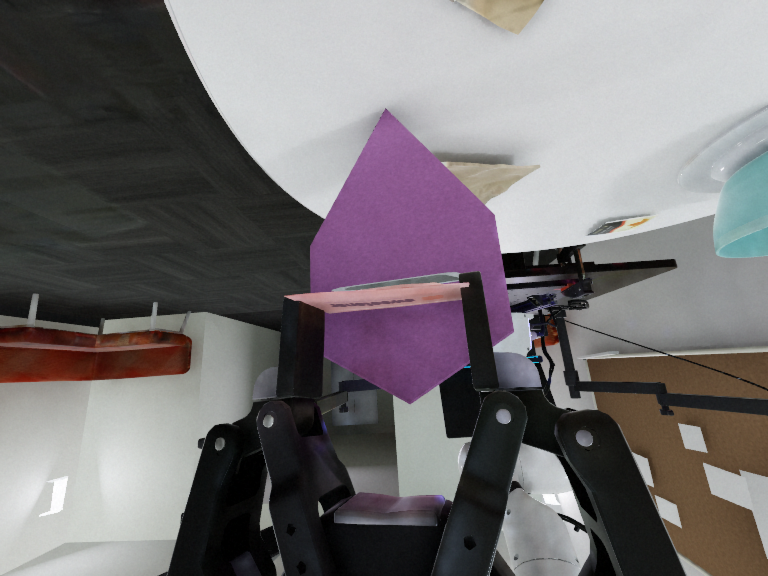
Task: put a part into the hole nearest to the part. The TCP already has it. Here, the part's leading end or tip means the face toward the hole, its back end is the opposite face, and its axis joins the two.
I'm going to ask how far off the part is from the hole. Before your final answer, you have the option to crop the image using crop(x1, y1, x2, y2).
crop(300, 200, 530, 430)
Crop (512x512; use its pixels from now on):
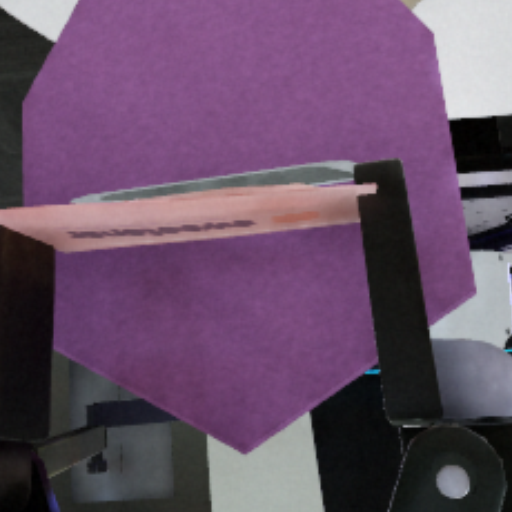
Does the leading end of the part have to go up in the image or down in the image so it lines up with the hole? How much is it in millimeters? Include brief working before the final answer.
Leading end at (208, 238), hole at (222, 187)
Gap along the axis ≈ 32.0 mm
Pushed straight in, it lands at (239, 259)
Its miss has a component of 73.3 px down in the image
Scale that way ≈ 4.09 px/mm
Offset = 73.3 / 4.09 = 17.9 mm
Final answer: Up, 17.9 mm
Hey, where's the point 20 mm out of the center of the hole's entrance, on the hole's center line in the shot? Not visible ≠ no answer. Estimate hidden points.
(203, 166)
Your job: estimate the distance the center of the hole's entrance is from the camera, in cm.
17.2 cm
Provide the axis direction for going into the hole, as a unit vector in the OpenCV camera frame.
[0.26, 0.21, 0.94]
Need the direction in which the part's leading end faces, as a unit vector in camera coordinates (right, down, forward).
[0.27, 0.23, 0.94]
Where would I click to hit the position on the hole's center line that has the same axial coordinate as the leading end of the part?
(189, 151)
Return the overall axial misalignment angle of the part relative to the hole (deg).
1°
